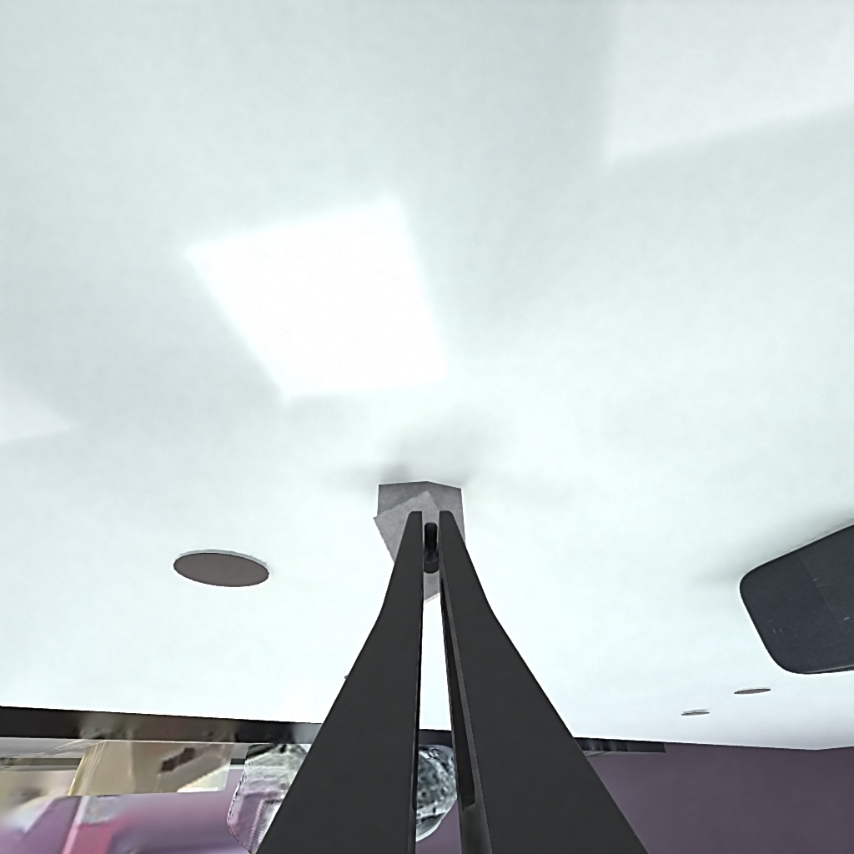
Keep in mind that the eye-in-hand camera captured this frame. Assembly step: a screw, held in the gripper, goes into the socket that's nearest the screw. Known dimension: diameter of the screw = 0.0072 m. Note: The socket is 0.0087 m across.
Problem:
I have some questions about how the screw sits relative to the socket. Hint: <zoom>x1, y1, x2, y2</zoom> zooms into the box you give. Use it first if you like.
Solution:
<zoom>380, 500, 480, 600</zoom>
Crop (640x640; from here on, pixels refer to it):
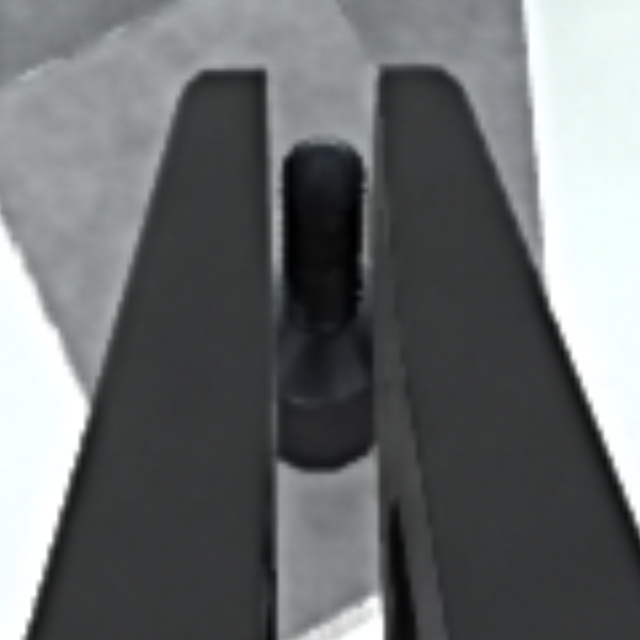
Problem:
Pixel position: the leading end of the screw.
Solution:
(319, 329)
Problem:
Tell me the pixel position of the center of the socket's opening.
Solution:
(318, 393)
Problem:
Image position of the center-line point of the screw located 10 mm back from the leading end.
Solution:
(321, 239)
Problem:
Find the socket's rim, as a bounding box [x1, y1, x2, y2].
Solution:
[243, 316, 393, 471]
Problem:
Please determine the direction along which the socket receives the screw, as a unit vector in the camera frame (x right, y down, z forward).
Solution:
[-0.01, 0.45, 0.89]
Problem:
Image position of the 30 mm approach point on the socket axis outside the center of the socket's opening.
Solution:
(329, 283)
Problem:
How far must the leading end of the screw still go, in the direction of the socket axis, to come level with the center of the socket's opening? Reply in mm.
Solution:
Unclear from nearly end-on: about 24 to 42 mm. A side view would settle it.
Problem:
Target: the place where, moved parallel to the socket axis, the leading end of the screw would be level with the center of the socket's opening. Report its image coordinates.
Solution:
(309, 447)
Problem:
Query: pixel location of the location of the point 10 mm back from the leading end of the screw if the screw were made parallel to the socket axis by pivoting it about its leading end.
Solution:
(323, 283)
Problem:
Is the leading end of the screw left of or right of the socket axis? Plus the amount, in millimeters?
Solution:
0.6 mm left
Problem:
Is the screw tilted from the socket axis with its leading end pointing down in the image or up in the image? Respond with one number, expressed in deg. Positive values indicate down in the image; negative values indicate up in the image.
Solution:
+11.0
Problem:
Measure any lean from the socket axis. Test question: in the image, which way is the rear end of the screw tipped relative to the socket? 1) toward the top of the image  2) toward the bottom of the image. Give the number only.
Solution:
1
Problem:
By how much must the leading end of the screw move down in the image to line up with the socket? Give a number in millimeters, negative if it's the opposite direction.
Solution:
-3.0
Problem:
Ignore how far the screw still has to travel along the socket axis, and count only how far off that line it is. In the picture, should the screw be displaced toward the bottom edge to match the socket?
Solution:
No
